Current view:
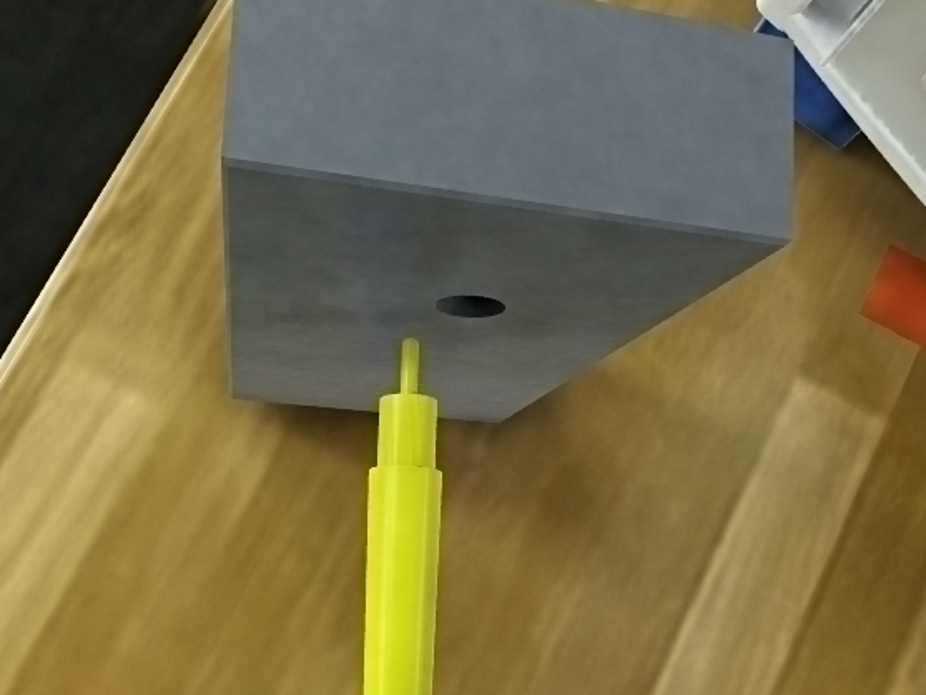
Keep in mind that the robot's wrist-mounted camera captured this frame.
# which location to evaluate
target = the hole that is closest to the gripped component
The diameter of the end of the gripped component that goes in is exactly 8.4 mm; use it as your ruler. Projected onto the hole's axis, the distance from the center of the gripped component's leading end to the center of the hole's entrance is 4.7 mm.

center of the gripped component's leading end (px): [410, 337]
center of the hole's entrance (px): [469, 306]
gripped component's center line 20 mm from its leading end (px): [406, 469]
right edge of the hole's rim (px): [505, 308]
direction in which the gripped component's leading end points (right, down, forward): [0.03, -0.99, 0.15]
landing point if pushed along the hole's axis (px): [412, 307]

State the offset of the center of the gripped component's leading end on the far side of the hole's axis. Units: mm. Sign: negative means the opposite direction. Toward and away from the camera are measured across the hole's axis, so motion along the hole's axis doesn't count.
1.9

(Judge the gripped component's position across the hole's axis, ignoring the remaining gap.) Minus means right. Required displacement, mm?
-8.6 mm

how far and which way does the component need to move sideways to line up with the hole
8.6 mm right

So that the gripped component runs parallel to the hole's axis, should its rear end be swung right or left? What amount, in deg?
1° left

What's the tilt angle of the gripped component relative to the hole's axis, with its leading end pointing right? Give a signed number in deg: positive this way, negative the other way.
-1
